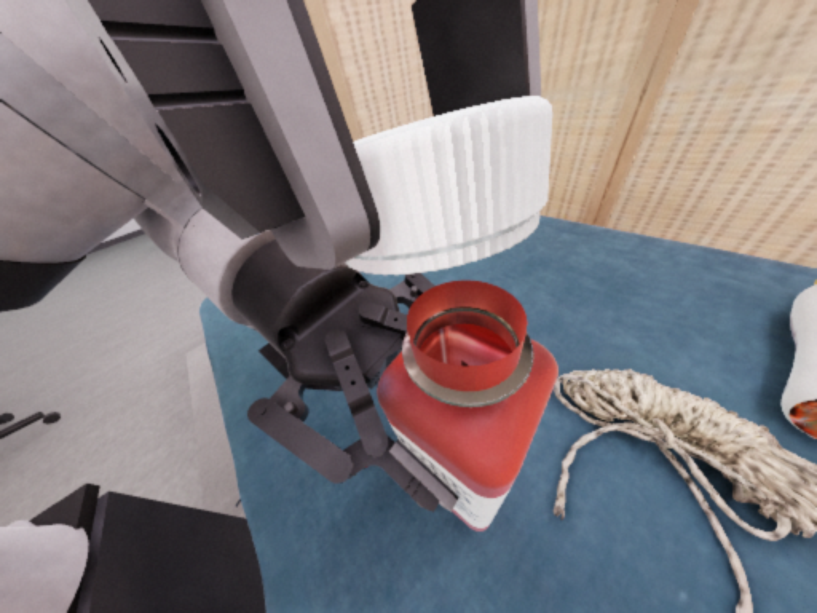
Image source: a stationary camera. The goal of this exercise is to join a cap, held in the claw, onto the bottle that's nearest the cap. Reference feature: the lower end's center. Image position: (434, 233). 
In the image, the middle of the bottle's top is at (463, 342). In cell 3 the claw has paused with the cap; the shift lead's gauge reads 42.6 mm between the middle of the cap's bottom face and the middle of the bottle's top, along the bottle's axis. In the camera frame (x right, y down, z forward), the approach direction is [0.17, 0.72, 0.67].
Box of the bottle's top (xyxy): [401, 300, 534, 404]
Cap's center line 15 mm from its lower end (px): (419, 150)
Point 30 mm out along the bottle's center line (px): (462, 269)
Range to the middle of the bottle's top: 8.4 cm
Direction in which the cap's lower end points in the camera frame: [0.23, 0.83, 0.51]
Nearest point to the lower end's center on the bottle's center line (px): (461, 221)
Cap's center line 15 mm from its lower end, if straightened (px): (425, 151)
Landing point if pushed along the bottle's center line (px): (446, 352)

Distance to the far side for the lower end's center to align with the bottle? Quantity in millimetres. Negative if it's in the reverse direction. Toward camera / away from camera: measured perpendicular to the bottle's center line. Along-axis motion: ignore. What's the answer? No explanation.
4.0

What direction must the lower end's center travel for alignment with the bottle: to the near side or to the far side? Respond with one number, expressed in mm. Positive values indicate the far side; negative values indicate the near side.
4.0

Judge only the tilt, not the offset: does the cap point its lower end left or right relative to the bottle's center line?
Right

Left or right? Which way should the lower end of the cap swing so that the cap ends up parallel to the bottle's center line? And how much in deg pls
Left, 4°

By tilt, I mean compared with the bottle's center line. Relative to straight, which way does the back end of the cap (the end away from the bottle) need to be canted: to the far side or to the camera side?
Camera side
